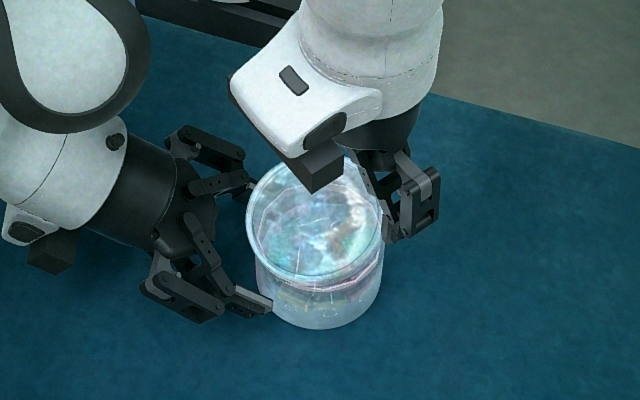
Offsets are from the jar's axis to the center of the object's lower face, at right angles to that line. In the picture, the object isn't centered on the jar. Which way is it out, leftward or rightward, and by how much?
Leftward, 2.3 mm

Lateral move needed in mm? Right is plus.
2.3 mm

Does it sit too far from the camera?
No.

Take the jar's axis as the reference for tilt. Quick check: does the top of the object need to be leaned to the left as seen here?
No.

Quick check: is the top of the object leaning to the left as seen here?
Yes.

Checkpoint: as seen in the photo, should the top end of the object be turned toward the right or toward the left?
right

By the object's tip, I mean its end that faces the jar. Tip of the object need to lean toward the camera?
Yes

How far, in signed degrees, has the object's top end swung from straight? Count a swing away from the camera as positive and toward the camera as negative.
-8°
